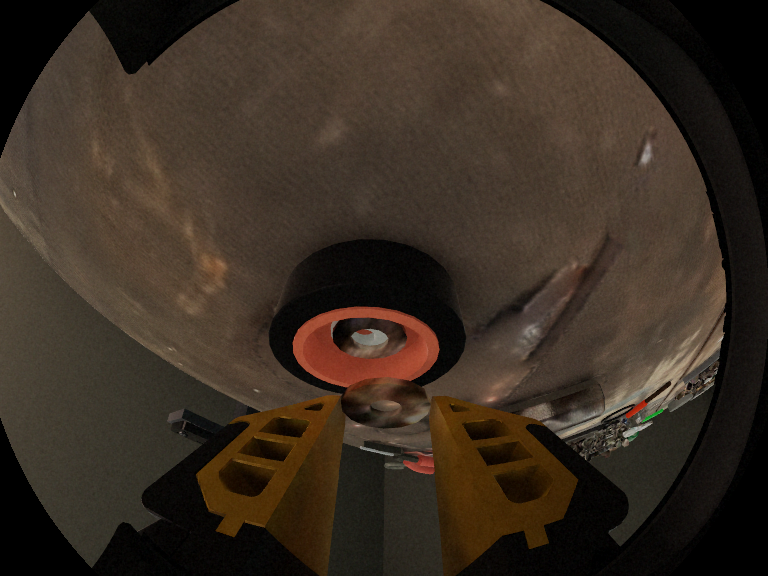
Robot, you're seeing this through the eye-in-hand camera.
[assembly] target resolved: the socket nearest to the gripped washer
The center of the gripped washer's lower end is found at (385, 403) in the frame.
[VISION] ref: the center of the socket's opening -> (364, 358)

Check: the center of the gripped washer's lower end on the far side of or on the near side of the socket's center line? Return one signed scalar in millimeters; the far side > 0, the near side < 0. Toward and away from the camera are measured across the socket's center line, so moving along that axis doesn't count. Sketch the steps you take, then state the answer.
Leading end at (385, 403), socket at (364, 358)
Gap along the axis ≈ 14.1 mm
Pushed straight in, it lands at (385, 367)
Its miss has a component of 8.8 px to the far side
Scale that way ≈ 1.39 px/mm
Offset = 8.8 / 1.39 = 6.3 mm
So: 6.3
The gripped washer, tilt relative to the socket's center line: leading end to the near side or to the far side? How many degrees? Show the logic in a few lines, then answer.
Leading end at (385, 403)
10 mm back along its center line: (385, 428)
If it were straight, that would be at (385, 430)
The difference has a component of 1.6 px to the near side
At about 0.85 px/mm, that's 1.6 / 0.85 = 1.9 mm
Its tail end leans asin(1.9 / 10) = 11° that way, so its leading end points to the far side
So: far side, 11°
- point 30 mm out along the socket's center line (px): (359, 442)
